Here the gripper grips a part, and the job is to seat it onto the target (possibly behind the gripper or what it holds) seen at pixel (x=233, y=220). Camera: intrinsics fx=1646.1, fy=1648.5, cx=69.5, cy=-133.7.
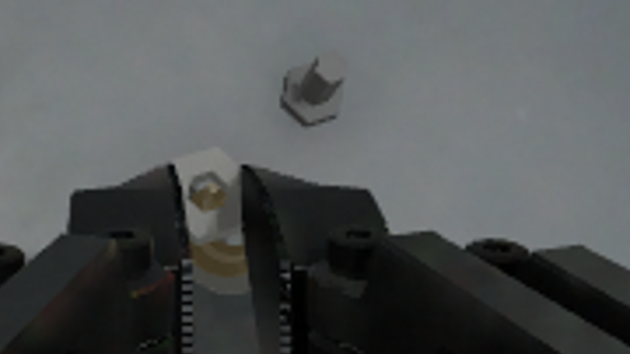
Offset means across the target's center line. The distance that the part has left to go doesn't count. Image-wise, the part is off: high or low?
High
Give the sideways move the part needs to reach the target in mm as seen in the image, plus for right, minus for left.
+4.7 mm
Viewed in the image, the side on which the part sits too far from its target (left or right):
Left
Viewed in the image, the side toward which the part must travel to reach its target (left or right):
Right
